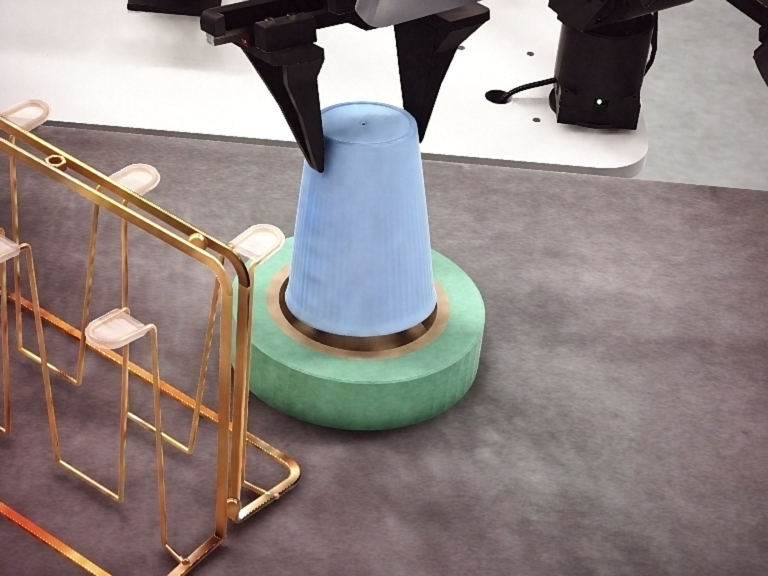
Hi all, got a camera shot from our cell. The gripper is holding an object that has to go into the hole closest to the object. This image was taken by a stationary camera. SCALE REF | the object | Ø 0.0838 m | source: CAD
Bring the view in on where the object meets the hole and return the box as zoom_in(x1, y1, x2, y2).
zoom_in(110, 60, 520, 470)
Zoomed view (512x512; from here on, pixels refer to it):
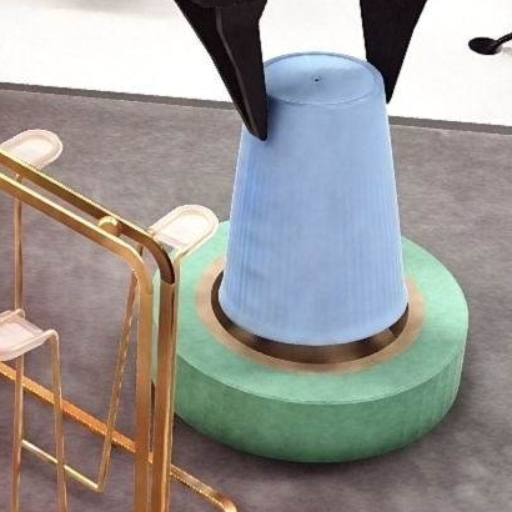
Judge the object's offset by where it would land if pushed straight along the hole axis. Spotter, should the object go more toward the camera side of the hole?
No
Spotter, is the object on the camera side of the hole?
Yes
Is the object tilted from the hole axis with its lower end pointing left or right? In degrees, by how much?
right, 4 degrees
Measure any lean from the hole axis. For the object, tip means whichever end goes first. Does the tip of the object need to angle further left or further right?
Further left
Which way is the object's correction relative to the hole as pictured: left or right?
Left
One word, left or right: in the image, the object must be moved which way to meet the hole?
left
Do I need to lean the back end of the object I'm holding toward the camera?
Yes.
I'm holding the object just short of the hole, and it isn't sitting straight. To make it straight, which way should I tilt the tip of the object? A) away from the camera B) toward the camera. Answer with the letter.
A
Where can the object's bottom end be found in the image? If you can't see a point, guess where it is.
(313, 297)
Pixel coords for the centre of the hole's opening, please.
(309, 302)
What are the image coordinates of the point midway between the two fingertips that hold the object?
(320, 122)
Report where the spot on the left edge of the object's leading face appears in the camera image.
(218, 293)
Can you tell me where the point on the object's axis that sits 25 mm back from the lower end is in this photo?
(314, 247)
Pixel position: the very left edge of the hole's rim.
(211, 292)
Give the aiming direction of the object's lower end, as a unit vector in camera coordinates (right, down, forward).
[-0.02, 0.87, 0.50]
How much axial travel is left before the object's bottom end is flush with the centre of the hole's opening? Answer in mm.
5.9 mm
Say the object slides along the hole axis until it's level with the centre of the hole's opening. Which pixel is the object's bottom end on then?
(312, 307)
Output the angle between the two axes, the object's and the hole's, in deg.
8 degrees
